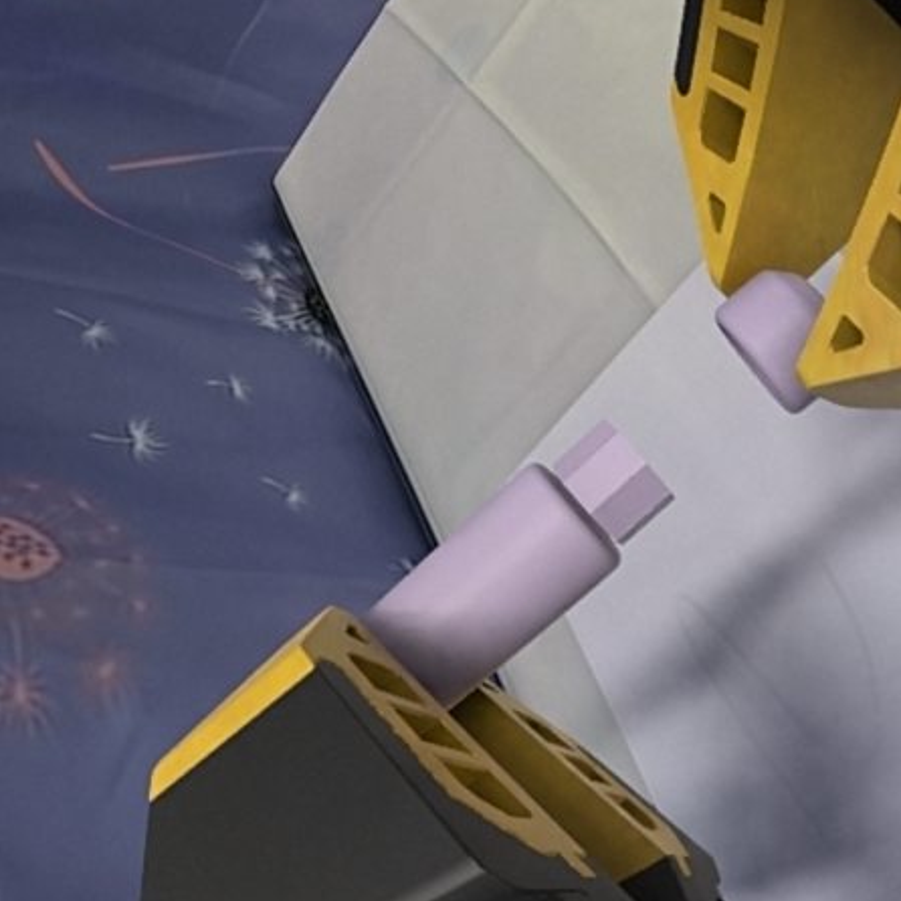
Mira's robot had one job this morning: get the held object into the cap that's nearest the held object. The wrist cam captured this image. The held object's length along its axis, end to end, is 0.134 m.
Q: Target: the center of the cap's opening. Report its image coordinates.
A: (752, 365)

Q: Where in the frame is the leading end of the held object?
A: (640, 457)

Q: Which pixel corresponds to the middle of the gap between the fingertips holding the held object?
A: (359, 650)

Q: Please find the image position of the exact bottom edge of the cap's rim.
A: (787, 410)

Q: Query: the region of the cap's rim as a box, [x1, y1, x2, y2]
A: [716, 321, 787, 410]

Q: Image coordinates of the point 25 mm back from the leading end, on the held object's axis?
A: (523, 562)

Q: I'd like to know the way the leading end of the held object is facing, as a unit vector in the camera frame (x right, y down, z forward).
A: [0.70, -0.65, -0.29]

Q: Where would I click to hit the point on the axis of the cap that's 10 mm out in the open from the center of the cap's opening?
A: (706, 403)

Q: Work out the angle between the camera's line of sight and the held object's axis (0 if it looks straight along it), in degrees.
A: 89

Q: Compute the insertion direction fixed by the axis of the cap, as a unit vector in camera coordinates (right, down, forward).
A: [0.69, -0.58, -0.43]

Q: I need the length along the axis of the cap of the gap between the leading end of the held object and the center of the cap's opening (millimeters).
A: 23.3

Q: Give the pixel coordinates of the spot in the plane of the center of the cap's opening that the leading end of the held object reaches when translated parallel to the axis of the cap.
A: (756, 364)

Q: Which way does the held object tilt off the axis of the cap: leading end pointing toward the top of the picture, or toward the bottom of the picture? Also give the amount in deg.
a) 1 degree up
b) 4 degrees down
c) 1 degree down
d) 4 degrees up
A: d

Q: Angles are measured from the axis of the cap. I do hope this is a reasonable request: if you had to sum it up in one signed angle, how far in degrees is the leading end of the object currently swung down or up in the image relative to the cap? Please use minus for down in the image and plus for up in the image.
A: +4°

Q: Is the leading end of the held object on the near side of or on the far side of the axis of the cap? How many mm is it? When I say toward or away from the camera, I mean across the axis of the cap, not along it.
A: Can't tell exactly from this view: somewhere between 19.0 mm to the near side and 3.0 mm to the far side. A closer look or another angle would help.

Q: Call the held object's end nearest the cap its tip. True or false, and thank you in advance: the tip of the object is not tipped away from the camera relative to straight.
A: False

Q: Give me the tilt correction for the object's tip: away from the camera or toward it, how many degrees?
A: Toward the camera, 9°

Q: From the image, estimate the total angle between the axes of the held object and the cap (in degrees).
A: 9
